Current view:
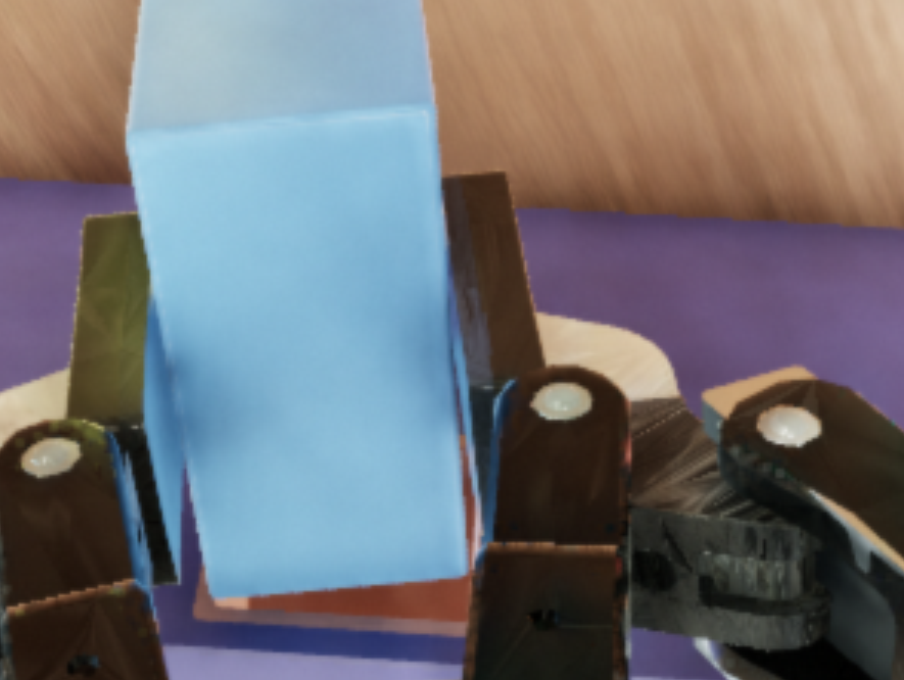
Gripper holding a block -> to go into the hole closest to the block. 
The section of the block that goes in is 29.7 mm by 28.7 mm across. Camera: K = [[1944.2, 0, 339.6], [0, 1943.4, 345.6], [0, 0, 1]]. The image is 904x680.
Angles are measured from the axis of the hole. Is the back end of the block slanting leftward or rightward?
It slants leftward.
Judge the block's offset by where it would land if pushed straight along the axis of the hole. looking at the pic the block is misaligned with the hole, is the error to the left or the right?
to the left
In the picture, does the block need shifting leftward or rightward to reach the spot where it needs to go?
It needs shifting rightward.
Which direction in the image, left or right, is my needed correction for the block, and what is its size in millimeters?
Right, 2.1 mm
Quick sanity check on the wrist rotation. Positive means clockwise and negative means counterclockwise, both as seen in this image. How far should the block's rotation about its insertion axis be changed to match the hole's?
6.1°
